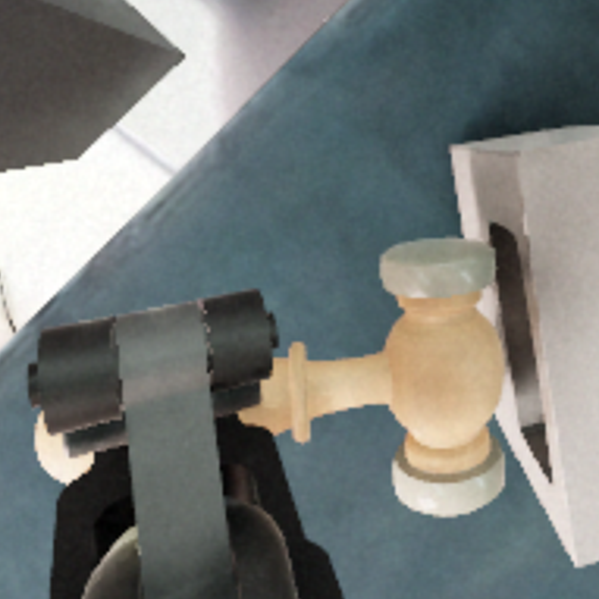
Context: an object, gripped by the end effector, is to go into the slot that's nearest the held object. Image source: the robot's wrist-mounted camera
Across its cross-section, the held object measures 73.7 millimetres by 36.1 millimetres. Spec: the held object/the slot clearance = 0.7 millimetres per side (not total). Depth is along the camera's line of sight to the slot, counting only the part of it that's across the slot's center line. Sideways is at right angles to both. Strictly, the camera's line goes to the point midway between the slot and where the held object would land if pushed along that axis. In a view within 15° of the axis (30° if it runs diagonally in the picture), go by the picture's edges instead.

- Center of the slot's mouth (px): (518, 344)
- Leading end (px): (501, 358)
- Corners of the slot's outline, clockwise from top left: (486, 216), (517, 234), (556, 495), (518, 431)
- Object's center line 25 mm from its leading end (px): (421, 371)
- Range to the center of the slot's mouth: 19.4 cm
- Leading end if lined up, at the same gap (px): (499, 348)
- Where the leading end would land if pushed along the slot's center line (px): (519, 353)
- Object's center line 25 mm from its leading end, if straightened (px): (420, 376)

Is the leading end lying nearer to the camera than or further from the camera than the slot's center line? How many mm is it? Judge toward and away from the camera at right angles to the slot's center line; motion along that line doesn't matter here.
Unclear from this view: somewhere between 13 mm nearer and 6 mm further. I'd look again from closer, or from another side.

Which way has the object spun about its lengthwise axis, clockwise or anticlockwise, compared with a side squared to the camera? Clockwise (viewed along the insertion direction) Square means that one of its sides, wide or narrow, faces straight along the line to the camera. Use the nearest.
Clockwise

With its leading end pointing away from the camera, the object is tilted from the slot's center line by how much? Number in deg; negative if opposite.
6

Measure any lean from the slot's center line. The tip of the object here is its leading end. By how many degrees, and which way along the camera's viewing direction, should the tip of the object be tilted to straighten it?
6° toward the camera
